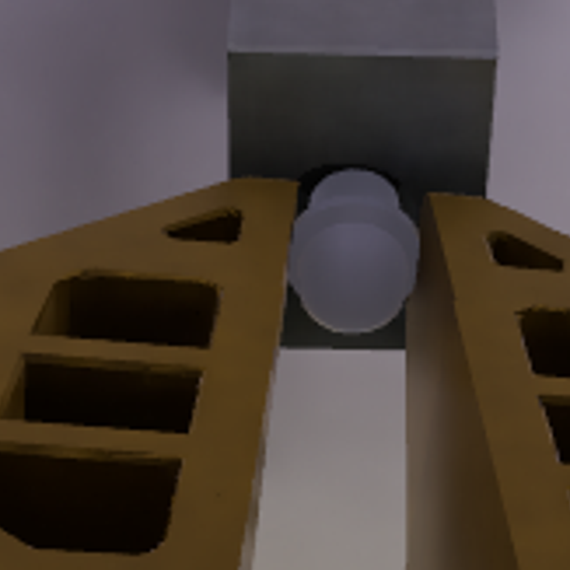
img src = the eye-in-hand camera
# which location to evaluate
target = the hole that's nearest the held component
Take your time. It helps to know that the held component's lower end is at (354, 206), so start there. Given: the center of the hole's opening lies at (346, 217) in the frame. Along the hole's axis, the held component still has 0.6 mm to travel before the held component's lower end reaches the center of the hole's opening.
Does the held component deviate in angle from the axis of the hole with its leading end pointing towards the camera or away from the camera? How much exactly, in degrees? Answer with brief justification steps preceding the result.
If it were straight, the held component would be seen about 42° from end-on
It's seen about 36° from end-on
Its tail end leans 42 - 36 = 6° towards the camera, so its leading end points away from the camera
So: Away, 6°

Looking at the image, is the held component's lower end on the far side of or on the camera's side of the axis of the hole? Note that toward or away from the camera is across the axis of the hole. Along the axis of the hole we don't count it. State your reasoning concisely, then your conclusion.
Leading end at (354, 206), hole at (346, 217)
Gap along the axis ≈ 0.6 mm
Pushed straight in, it lands at (354, 202)
Its miss has a component of 15.3 px towards the camera
Scale that way ≈ 9.06 px/mm
Offset = 15.3 / 9.06 = 1.7 mm
So: Camera's side

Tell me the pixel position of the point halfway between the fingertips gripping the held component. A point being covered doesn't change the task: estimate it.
(354, 239)

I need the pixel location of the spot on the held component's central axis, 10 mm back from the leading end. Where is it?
(352, 283)

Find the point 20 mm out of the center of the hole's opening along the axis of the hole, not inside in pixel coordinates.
(342, 402)

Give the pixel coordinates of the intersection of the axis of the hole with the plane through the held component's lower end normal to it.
(346, 222)

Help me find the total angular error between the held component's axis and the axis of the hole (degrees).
7°
